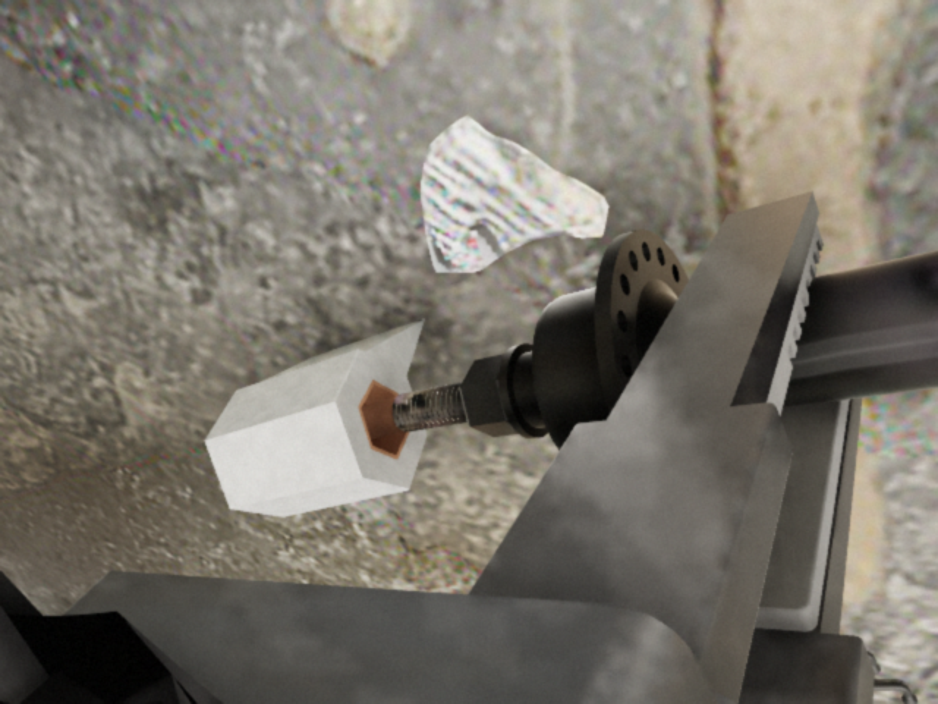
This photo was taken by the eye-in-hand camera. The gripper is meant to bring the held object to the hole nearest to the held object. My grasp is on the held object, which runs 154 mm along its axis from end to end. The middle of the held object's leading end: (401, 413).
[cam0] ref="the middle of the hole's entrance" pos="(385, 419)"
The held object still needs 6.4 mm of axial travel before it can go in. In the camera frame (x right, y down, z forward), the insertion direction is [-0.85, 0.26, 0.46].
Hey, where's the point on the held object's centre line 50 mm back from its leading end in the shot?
(641, 371)
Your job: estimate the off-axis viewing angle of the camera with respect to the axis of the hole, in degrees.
55°
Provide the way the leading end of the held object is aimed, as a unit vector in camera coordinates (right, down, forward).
[-0.80, 0.18, 0.57]
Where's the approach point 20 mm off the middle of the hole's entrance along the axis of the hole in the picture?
(468, 397)
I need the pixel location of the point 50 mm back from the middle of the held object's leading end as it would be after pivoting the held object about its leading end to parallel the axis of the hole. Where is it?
(647, 345)
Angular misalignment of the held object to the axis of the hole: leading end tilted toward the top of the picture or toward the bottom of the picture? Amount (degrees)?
up, 4°
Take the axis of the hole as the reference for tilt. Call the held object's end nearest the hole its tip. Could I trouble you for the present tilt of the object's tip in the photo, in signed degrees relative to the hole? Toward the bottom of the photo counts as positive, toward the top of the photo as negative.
-4°
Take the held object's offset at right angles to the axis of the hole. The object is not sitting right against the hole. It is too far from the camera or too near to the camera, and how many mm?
Too near to the camera, by 3.1 mm.
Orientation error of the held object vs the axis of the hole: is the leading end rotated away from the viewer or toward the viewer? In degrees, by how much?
away, 7°
